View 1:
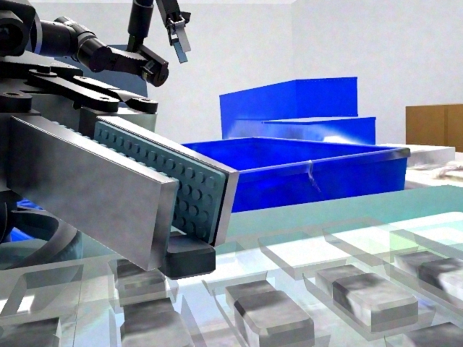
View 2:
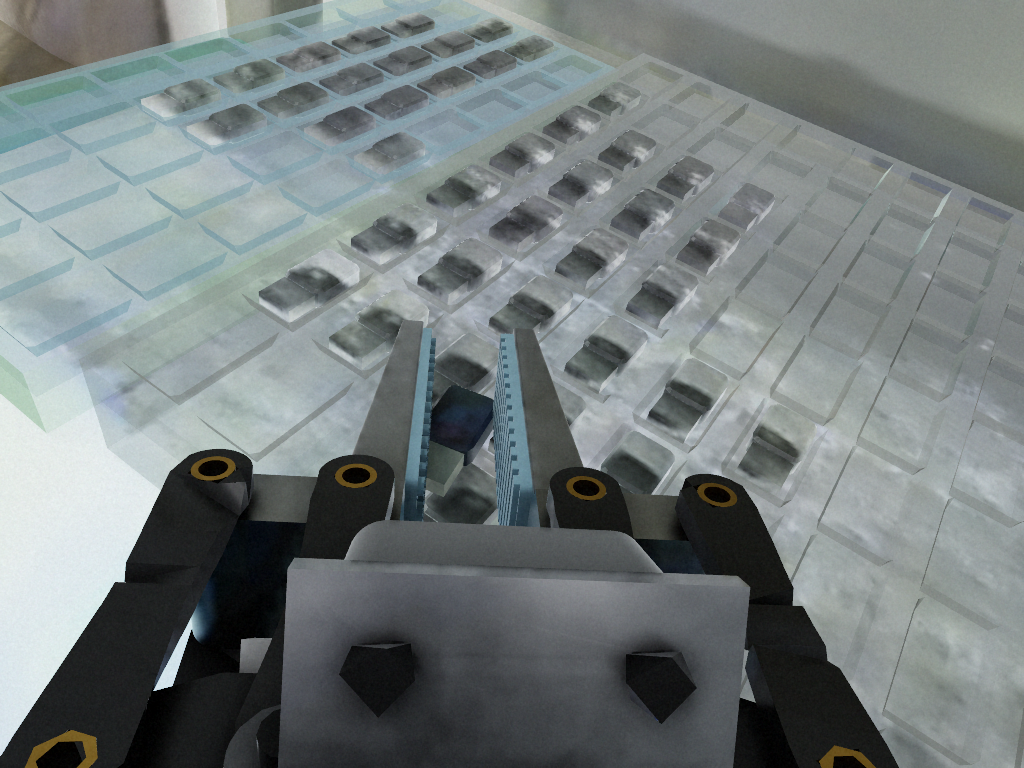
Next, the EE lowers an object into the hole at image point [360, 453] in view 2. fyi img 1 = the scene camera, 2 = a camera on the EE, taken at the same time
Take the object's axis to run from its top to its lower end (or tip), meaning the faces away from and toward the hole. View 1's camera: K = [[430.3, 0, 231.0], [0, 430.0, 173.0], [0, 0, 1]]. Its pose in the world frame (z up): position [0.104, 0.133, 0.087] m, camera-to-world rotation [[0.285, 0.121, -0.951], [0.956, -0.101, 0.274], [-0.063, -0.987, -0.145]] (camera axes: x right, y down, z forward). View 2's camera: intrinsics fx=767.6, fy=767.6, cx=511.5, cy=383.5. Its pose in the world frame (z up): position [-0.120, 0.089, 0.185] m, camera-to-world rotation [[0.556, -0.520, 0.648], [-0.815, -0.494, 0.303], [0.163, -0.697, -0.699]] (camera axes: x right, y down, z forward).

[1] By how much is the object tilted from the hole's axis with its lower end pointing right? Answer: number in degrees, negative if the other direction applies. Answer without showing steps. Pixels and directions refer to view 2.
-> +4
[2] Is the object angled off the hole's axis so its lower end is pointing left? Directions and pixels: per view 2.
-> No
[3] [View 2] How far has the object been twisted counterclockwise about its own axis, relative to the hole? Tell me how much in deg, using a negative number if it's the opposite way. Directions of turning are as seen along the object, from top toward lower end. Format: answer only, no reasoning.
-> +11
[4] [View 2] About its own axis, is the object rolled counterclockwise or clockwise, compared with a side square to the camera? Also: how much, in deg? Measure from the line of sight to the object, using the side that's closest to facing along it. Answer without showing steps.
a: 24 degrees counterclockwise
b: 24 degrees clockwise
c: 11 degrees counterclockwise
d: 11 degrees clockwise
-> b
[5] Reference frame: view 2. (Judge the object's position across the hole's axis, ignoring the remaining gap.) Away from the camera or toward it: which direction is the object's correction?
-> Away from the camera.
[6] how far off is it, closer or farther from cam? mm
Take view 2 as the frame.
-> closer, 0.6 mm
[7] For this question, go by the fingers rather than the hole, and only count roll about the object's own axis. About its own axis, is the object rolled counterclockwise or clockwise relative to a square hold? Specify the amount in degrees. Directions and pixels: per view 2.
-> Clockwise, 25 degrees
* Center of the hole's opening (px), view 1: (223, 259)
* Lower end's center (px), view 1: (175, 263)
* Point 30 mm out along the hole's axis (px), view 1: (217, 170)
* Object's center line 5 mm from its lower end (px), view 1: (175, 246)
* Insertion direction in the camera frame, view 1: [0.06, 0.99, 0.14]
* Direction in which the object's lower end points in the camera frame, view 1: [0.01, 0.99, 0.11]
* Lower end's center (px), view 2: (448, 448)
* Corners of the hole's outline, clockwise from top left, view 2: (277, 474), (377, 395), (436, 433), (340, 520)
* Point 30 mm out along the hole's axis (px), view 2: (363, 364)
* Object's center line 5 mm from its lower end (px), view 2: (449, 434)
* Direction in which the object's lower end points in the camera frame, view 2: [-0.10, 0.71, 0.69]
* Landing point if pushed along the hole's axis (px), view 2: (446, 462)
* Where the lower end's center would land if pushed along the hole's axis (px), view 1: (177, 280)
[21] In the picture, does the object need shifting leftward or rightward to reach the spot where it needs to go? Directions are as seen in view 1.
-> It needs shifting rightward.
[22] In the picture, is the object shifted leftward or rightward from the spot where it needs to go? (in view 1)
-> It's shifted leftward.
